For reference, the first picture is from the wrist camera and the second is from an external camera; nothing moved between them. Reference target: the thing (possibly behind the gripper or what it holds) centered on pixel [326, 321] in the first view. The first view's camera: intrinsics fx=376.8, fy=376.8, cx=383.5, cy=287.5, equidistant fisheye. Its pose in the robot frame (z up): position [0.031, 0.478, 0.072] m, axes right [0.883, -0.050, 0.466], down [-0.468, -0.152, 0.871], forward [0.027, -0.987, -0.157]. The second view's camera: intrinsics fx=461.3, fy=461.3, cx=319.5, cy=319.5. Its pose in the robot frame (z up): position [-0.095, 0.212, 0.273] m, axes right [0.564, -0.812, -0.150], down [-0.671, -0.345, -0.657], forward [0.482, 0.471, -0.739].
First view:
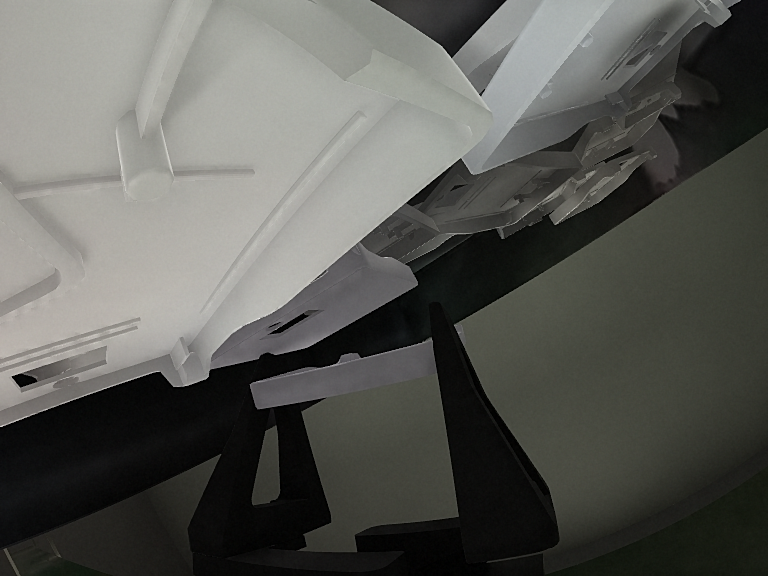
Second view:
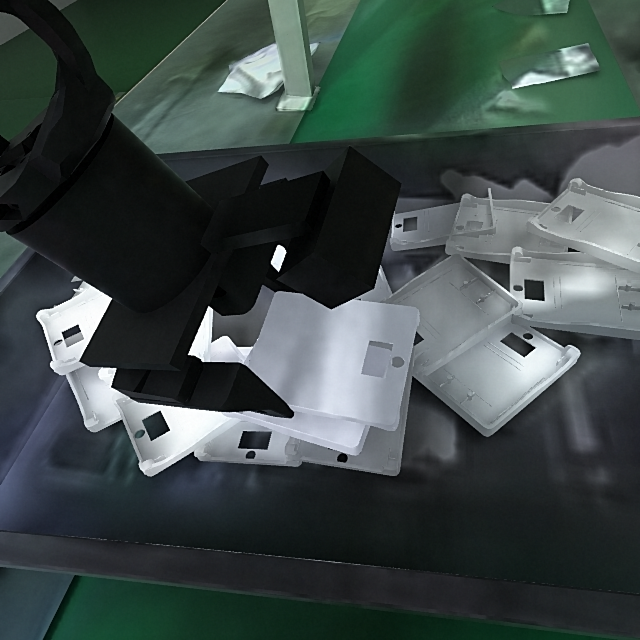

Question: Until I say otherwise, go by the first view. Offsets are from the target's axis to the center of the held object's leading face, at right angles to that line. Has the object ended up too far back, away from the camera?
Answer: Yes
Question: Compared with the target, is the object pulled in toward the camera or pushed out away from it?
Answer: Pushed out
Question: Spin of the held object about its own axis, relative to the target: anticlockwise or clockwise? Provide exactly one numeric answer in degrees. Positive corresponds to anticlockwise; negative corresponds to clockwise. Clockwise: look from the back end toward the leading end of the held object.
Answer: 3.3
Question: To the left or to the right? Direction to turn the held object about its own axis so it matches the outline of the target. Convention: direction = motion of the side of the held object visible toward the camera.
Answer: right
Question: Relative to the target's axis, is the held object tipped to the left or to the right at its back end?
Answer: left
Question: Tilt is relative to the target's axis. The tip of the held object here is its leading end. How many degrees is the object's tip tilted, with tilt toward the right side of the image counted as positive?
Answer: 12.6°
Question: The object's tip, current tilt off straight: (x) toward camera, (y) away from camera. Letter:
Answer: x
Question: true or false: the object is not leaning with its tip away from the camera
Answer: true
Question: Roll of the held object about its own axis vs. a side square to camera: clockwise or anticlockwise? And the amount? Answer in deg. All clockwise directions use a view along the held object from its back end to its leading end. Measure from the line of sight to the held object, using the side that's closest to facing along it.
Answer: anticlockwise, 20.6°
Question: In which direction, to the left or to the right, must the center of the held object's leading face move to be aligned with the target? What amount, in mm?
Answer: left, 11.5 mm
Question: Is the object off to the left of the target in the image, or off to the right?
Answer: It's off to the right.
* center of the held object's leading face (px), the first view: (372, 349)
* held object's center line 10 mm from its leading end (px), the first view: (378, 372)
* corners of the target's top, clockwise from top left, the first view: (190, 374), (367, 265), (420, 283), (306, 348)
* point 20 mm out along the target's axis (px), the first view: (349, 368)
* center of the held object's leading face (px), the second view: (332, 358)
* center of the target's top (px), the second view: (306, 378)
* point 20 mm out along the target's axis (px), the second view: (300, 357)
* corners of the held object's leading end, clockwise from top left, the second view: (280, 298), (421, 315), (396, 433), (243, 400)
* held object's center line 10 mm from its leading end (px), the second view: (328, 350)
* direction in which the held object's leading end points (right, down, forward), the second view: [0.24, 0.48, 0.84]
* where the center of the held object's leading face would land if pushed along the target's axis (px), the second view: (336, 375)
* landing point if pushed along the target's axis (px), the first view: (353, 312)
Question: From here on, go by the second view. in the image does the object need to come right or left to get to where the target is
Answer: left
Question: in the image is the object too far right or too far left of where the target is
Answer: too far right
